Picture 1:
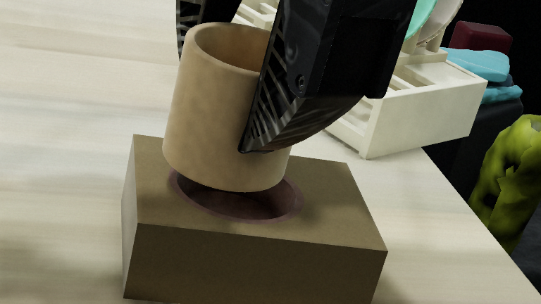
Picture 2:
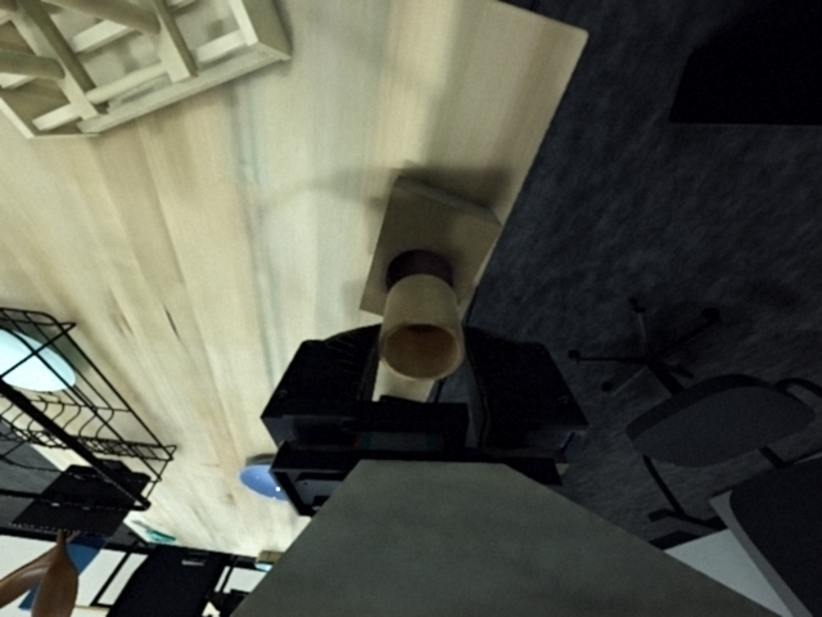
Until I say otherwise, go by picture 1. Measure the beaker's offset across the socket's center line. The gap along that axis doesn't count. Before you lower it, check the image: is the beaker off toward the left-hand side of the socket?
Yes
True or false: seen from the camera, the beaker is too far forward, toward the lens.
True
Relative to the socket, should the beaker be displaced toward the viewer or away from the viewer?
Away from the viewer
